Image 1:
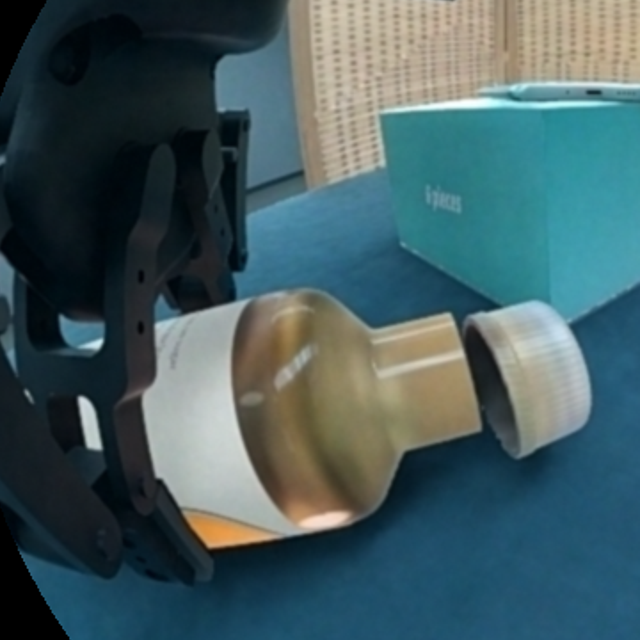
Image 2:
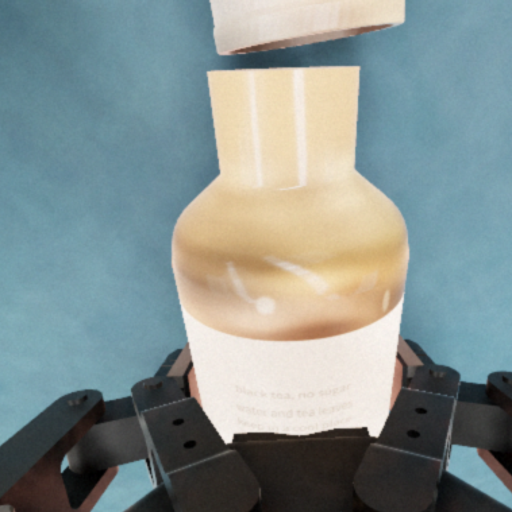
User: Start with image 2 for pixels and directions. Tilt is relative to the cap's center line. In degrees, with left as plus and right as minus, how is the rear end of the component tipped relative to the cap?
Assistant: +6°
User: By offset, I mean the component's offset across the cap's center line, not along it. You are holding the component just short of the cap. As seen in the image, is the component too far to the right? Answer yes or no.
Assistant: No
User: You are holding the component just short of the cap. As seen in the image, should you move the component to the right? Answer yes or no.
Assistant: Yes
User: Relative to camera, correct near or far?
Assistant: Far
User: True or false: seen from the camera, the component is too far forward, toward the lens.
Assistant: True
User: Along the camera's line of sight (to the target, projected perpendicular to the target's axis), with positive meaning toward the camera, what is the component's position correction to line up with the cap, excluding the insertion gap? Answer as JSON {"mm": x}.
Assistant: {"mm": -3}
